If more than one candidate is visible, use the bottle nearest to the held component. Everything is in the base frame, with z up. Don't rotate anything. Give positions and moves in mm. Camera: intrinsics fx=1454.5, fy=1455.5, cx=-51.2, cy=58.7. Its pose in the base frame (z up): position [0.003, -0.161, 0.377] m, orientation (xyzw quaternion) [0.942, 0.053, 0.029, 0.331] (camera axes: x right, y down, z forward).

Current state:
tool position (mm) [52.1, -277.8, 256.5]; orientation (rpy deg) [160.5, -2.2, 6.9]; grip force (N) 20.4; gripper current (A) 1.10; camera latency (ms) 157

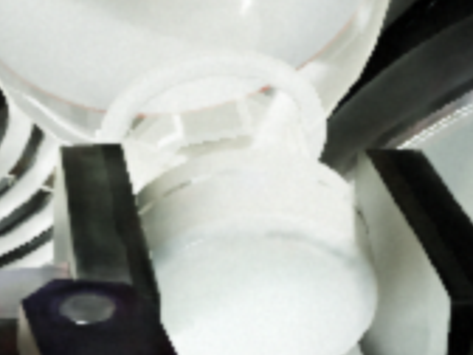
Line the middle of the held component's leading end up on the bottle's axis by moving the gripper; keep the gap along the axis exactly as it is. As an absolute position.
[53.9, -283.1, 256.5]
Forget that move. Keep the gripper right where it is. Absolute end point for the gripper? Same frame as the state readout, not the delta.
[52.1, -277.8, 256.5]
